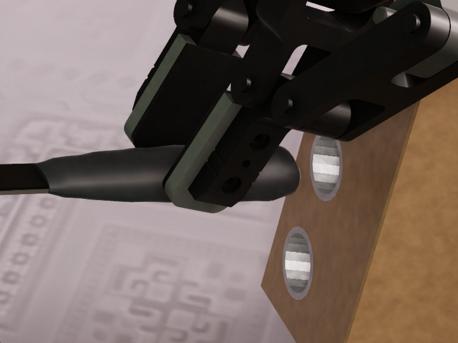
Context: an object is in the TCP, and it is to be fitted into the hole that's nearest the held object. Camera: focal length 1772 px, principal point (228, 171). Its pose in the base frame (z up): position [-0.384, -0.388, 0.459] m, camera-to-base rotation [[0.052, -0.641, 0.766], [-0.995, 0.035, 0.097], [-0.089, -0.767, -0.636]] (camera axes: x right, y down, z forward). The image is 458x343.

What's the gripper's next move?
Tilt the object's tail end 7 deg toward the top of the picture and 11 deg away from the viewer, pivoting on its leading end. Shift the object 3 mm toward the top of the picture and 1 mm away from the viewer. Then guide it straight in.
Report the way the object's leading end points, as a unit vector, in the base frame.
[0.45, -0.80, -0.39]
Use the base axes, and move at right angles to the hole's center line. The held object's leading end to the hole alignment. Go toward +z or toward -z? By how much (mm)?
+z, 2 mm
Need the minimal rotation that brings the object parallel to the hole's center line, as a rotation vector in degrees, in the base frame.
[-2, 5, -12]
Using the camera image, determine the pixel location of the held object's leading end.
(291, 170)
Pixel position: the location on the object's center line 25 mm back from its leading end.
(222, 171)
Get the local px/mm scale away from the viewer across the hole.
1.3
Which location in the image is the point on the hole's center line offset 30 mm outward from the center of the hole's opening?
(237, 153)
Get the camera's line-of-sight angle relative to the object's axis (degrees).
57 deg
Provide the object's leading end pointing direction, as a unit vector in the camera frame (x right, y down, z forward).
[0.86, -0.02, 0.51]
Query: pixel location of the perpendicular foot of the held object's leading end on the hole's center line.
(292, 160)
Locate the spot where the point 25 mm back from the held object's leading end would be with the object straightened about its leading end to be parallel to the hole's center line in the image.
(216, 161)
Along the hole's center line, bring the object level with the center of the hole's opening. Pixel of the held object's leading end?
(325, 174)
